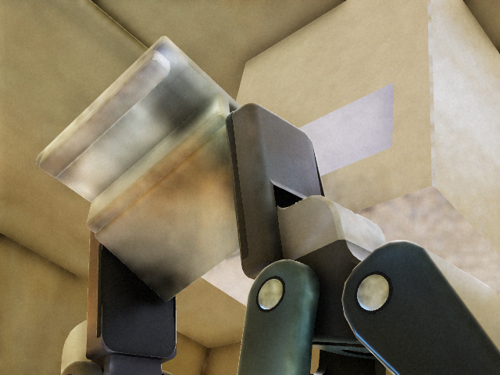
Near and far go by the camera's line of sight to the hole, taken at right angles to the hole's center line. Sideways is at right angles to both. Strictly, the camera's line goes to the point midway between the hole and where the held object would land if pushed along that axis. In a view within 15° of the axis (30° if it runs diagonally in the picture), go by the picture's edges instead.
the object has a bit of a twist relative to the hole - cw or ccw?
ccw
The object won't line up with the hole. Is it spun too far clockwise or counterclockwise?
It's spun 21° too far counterclockwise.
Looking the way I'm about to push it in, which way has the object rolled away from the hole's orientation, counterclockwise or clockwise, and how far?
Counterclockwise, 21°.
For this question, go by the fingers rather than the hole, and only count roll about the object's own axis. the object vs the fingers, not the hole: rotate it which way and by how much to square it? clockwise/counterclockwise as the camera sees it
clockwise, 12°
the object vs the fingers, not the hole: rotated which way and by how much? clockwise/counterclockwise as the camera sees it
counterclockwise, 12°
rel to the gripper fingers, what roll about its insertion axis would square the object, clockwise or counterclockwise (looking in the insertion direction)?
clockwise
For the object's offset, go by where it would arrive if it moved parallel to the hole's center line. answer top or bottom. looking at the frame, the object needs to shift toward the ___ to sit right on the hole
top
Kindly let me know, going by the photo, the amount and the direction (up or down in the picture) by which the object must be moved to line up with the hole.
Up, 28.8 mm
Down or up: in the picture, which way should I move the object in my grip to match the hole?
up
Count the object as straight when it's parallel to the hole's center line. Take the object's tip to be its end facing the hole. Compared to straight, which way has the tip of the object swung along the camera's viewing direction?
Toward the camera
